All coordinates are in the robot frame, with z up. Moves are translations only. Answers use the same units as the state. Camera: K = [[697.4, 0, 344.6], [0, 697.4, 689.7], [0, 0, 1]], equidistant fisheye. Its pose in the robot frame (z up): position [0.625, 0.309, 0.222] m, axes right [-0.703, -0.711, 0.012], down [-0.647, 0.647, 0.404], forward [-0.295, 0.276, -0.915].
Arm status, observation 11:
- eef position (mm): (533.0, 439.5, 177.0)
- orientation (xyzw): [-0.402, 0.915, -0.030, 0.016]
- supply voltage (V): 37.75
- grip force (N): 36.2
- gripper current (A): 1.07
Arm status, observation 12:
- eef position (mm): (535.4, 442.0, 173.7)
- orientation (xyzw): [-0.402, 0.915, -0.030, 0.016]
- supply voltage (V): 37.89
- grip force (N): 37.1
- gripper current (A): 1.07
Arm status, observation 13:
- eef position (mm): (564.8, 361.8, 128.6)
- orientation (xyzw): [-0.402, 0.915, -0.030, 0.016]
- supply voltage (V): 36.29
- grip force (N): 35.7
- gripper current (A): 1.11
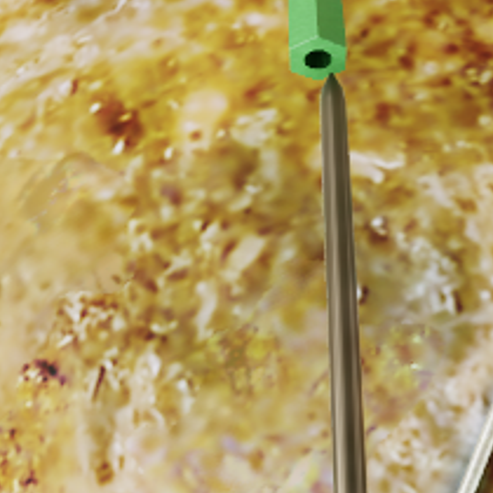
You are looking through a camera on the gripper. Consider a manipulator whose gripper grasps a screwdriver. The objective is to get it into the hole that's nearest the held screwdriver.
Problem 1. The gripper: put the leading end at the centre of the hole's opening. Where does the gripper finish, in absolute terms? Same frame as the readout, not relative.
(568.7, 362.1, 131.7)
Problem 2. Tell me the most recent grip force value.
35.7 N
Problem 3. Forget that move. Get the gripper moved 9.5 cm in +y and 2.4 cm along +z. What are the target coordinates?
(564.8, 456.8, 152.6)
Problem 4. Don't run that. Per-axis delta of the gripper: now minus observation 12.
(29.4, -80.2, -45.1)
